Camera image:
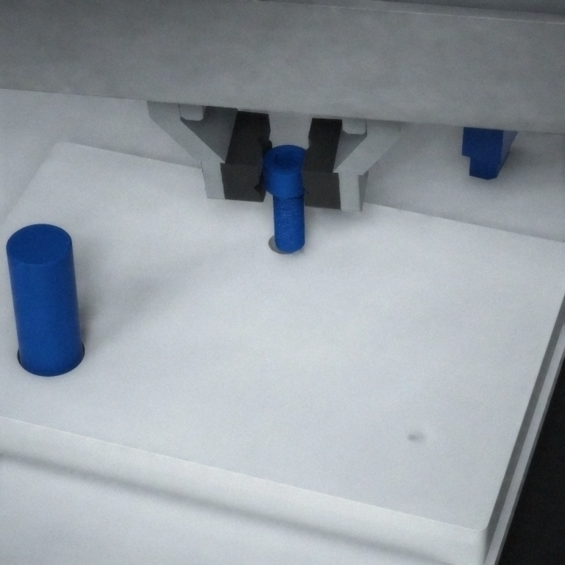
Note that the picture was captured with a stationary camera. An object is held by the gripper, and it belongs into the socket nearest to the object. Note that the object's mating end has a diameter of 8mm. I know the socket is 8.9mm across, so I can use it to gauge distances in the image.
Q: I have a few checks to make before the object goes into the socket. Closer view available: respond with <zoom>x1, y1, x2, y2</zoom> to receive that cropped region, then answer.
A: <zoom>200, 150, 370, 320</zoom>
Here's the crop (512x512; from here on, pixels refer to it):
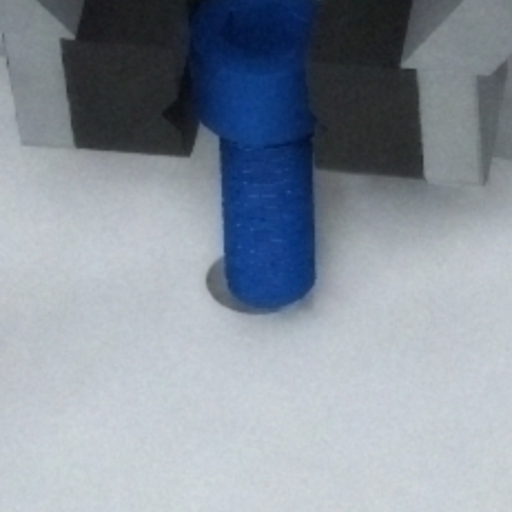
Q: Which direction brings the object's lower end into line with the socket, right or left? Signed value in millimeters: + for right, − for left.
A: -1.1
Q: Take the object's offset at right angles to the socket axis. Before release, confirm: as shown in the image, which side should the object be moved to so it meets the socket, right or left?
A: Left
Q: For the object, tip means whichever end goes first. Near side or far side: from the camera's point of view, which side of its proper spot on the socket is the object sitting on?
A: Near side
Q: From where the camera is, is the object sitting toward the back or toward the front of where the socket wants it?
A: front
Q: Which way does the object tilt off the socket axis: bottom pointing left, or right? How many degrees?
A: Right, 1 degree
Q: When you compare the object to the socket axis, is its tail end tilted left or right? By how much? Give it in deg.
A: Left, 1 degree
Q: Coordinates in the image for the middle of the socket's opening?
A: (258, 278)
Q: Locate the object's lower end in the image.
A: (270, 278)
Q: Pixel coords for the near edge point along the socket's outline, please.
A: (258, 312)
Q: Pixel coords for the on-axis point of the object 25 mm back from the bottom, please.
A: (262, 57)
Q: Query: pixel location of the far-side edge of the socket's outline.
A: (257, 245)
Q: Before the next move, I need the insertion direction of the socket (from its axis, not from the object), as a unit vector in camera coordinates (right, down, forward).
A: [0.01, 0.74, 0.67]
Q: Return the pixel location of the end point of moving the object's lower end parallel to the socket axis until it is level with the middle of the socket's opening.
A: (270, 301)
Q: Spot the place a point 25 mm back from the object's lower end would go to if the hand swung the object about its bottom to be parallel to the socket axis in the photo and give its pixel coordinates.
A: (269, 56)
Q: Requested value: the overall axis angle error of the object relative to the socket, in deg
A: 1 degree
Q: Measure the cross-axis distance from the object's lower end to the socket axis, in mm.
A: 3.3 mm
